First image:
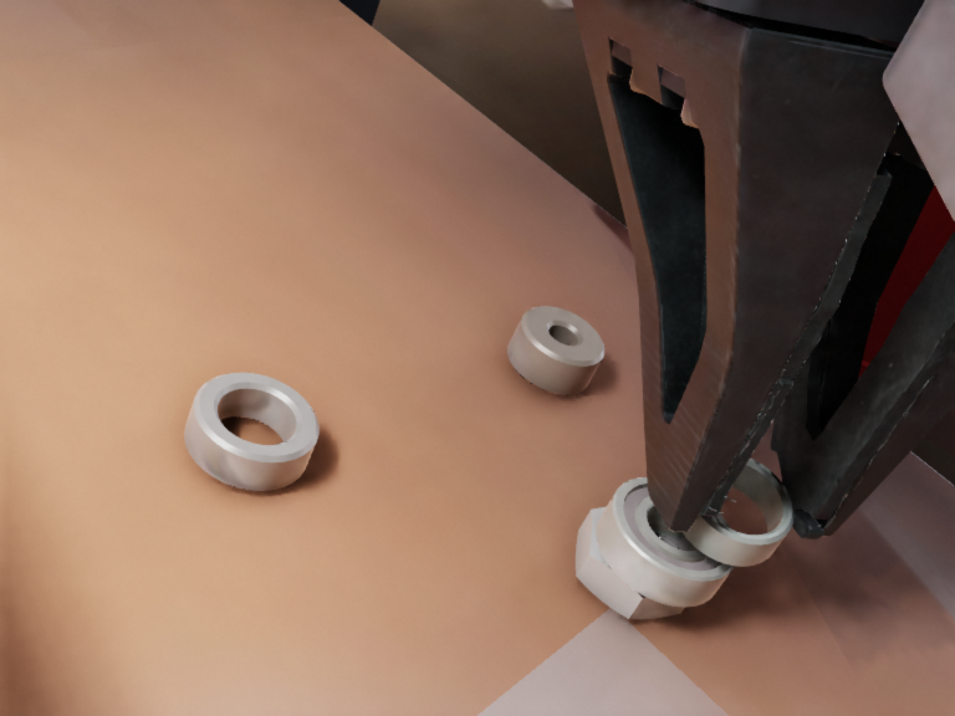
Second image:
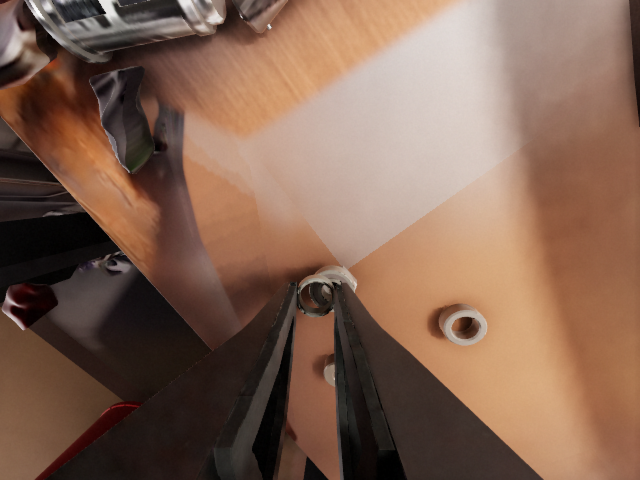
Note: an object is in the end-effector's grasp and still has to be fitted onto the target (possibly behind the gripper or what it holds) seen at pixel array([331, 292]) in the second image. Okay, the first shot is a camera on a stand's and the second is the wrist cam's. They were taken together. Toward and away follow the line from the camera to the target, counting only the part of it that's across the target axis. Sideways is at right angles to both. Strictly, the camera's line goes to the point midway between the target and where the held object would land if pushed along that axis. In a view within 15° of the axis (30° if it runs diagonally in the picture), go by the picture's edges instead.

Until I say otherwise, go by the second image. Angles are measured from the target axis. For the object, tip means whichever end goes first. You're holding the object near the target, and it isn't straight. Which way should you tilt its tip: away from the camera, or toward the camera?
toward
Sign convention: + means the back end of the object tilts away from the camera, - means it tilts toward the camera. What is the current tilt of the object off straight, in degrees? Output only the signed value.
-9
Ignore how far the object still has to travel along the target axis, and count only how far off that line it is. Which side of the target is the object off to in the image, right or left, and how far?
Left, 7.0 mm
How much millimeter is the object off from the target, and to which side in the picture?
7.0 mm to the left
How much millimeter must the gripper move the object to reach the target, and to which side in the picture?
7.0 mm to the right
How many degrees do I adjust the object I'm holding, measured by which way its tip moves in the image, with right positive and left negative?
4°
